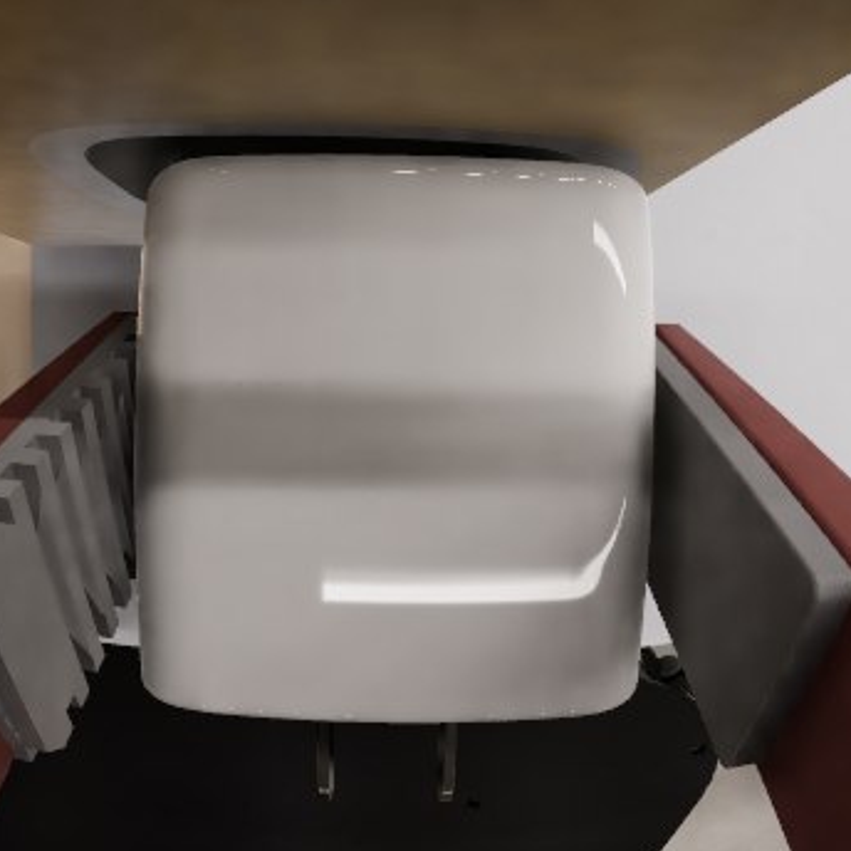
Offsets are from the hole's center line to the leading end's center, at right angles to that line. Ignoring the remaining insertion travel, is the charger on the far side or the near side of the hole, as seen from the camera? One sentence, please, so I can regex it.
It is on the near side.

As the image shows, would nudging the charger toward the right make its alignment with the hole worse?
Yes

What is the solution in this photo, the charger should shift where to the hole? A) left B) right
A

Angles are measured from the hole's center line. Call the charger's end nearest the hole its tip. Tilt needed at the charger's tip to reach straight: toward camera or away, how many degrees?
Toward, 3°

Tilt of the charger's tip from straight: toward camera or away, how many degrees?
Away, 3°

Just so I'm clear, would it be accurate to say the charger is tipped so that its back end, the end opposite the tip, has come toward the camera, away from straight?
Yes
